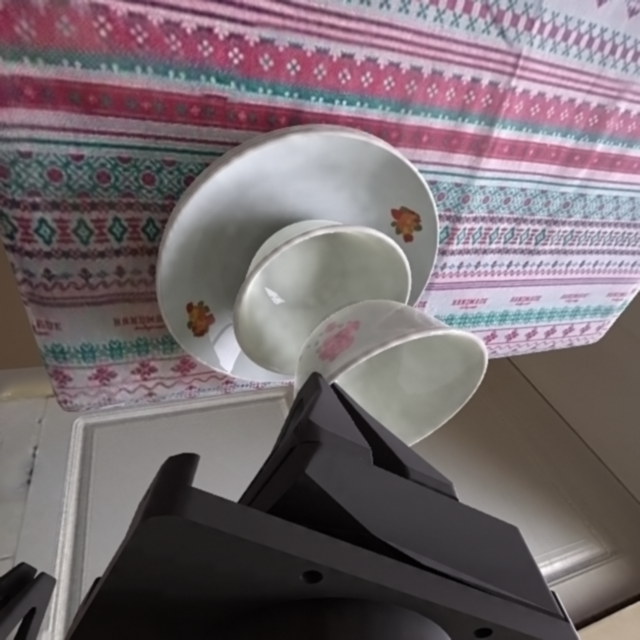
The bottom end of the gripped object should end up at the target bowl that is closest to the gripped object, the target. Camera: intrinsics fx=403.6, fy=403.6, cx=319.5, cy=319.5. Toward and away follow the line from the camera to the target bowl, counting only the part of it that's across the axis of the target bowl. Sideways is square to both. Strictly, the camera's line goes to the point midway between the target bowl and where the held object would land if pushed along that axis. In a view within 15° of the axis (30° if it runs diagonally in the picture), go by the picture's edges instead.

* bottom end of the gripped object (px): (349, 335)
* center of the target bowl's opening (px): (327, 311)
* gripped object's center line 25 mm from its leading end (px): (368, 366)
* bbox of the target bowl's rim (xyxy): [239, 231, 407, 372]
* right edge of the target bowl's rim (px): (405, 268)
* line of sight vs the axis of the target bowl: 44 degrees
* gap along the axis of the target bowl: 11.0 mm
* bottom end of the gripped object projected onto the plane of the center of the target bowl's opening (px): (342, 323)
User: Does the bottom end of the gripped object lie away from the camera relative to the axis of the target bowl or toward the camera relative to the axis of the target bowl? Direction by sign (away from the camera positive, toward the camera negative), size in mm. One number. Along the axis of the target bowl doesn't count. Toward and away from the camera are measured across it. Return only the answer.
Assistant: 15.1
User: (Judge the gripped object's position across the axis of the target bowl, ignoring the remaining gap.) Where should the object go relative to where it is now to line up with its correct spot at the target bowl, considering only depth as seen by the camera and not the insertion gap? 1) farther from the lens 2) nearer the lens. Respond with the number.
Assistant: 2
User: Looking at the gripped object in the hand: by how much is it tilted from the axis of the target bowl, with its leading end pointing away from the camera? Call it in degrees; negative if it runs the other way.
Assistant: -4
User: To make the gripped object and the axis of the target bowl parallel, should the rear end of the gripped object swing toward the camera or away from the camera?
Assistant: toward
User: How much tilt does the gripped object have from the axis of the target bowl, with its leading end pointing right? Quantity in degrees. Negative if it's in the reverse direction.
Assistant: -1
